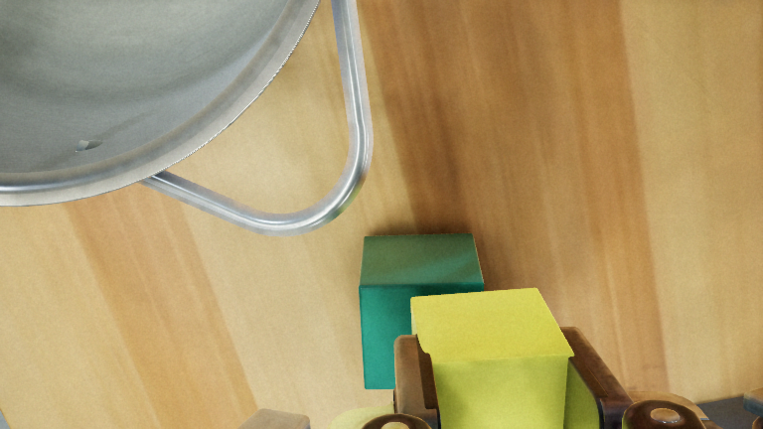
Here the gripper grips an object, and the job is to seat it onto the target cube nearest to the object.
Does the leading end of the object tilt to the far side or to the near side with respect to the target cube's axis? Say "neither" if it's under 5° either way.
neither
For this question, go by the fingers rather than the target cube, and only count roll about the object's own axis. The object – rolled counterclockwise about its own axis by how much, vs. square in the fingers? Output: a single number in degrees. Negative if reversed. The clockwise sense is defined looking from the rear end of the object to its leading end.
+1
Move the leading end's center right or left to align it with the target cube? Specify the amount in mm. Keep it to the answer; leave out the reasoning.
left, 12.0 mm
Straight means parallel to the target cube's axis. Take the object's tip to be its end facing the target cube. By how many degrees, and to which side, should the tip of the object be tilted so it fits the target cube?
5° to the right
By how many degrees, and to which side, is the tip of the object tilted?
5° to the left
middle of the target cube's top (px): (422, 338)
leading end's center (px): (474, 346)
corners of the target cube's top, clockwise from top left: (357, 285), (485, 282), (483, 389), (363, 391)
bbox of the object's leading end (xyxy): [410, 286, 537, 404]
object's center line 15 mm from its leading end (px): (486, 382)
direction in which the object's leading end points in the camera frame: [-0.06, -0.35, 0.93]
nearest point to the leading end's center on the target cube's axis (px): (422, 350)
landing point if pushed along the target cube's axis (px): (472, 335)
